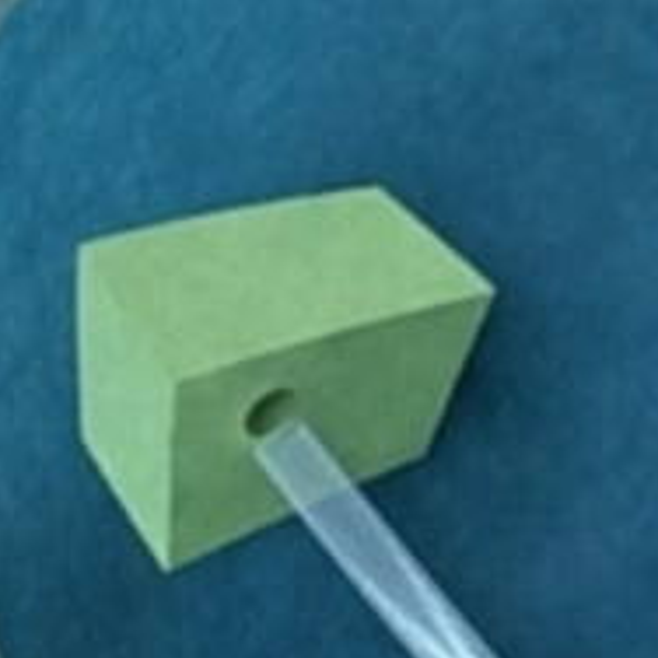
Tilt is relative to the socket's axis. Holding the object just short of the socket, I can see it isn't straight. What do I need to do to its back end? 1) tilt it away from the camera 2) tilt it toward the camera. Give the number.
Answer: 2
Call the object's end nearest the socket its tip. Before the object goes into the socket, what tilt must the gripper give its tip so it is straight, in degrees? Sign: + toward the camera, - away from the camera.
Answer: -13.6°
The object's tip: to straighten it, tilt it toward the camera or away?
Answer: Away, by 13.6°.
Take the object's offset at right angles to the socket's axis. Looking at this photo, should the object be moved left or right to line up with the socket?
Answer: It should be moved right.
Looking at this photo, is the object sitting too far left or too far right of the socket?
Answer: It's sitting too far left.
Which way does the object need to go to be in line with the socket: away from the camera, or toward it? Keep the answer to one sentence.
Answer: It needs to go toward the camera.
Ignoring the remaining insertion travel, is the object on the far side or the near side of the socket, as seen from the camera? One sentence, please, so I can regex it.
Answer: It is on the far side.
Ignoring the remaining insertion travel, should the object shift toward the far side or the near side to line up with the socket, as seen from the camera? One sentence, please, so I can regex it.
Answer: It should shift toward the near side.
